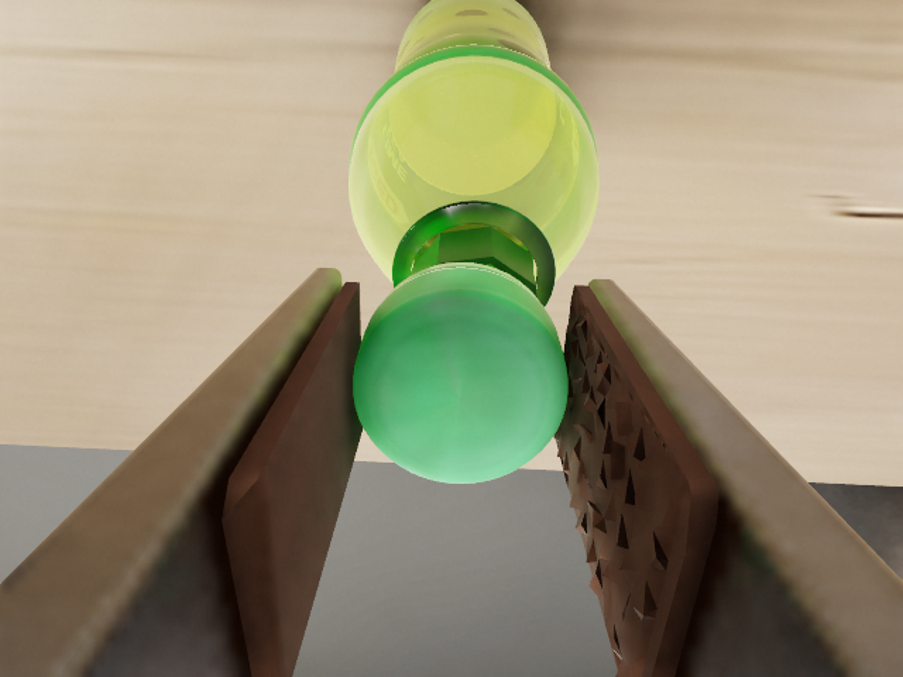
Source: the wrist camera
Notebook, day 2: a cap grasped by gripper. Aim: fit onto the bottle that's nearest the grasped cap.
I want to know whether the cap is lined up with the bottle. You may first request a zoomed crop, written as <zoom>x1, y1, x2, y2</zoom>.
<zoom>300, 140, 670, 510</zoom>
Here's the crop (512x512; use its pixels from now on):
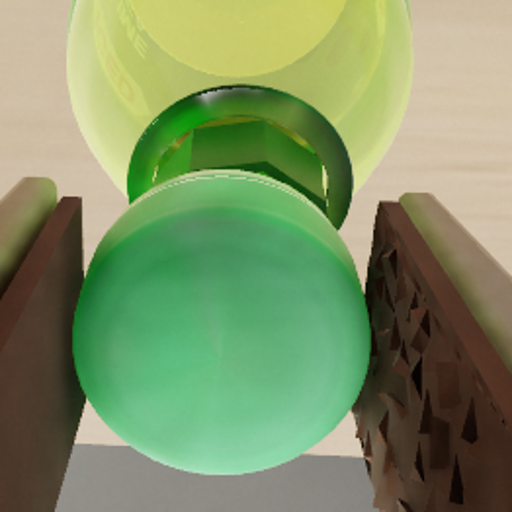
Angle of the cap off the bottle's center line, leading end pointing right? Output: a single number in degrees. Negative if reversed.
0
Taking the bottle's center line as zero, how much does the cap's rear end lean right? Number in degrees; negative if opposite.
0
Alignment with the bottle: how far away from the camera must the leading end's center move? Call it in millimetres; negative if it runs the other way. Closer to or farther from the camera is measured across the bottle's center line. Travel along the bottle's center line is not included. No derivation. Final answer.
3.4
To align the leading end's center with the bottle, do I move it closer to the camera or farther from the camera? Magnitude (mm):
farther, 3.4 mm
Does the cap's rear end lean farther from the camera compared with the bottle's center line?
no
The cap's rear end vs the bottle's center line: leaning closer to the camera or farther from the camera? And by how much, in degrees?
closer, 13°
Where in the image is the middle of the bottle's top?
[240, 243]
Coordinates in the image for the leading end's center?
[222, 293]
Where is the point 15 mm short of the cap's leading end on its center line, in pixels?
[220, 357]
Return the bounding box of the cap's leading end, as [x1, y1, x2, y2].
[93, 169, 351, 402]
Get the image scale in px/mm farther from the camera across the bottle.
6.4
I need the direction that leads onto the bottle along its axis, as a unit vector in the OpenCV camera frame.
[0.03, -0.59, 0.81]
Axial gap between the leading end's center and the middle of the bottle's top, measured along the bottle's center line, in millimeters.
15.1 mm
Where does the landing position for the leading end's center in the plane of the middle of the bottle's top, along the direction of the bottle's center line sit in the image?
[224, 221]
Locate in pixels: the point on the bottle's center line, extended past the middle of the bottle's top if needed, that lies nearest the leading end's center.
[241, 316]
